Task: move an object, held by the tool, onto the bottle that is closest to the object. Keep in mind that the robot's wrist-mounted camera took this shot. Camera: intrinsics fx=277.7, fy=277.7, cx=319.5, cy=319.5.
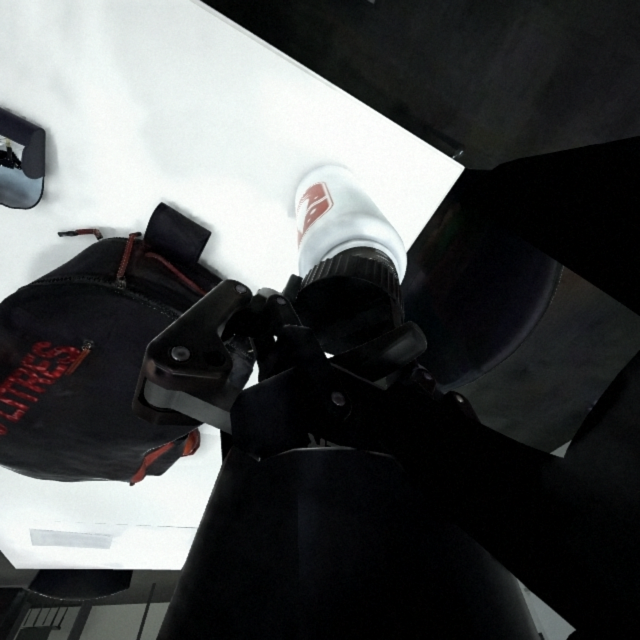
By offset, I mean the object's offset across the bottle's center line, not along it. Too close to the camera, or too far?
Too close.

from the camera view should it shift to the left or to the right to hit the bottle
to the right

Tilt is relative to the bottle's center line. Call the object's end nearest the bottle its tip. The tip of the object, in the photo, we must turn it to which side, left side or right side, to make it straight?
left
